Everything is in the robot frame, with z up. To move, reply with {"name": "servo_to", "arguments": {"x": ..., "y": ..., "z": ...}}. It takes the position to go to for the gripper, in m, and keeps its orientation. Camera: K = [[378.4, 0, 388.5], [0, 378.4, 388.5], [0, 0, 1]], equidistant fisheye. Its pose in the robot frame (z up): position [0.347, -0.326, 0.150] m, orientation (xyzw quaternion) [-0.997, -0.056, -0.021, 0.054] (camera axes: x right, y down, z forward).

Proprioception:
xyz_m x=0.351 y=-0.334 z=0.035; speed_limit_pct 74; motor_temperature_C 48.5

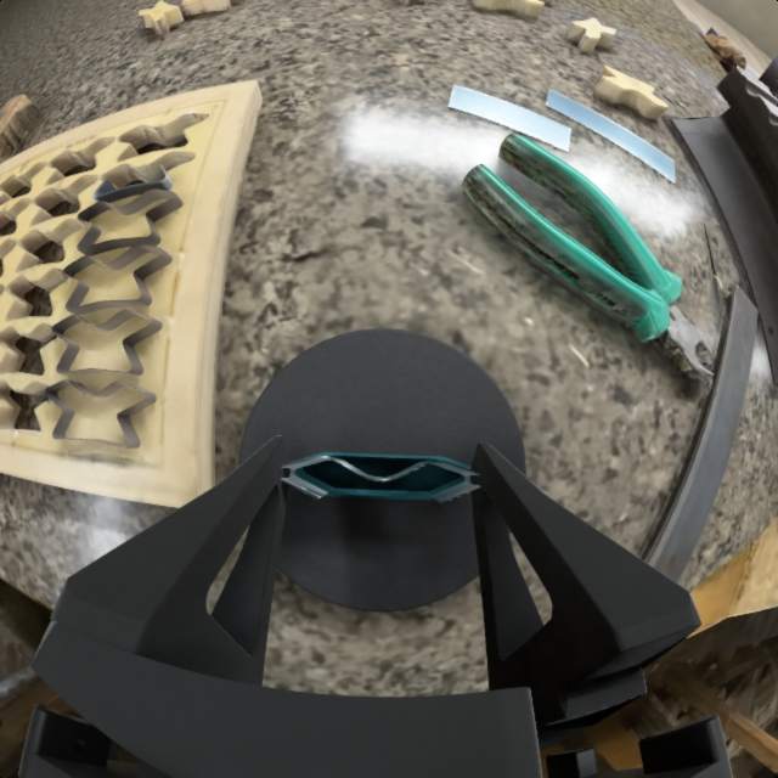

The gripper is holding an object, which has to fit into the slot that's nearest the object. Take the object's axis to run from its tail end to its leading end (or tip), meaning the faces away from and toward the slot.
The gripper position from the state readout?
x=0.351 y=-0.334 z=0.035

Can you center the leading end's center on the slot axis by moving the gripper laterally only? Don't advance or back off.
{"name": "servo_to", "arguments": {"x": 0.352, "y": -0.334, "z": 0.035}}
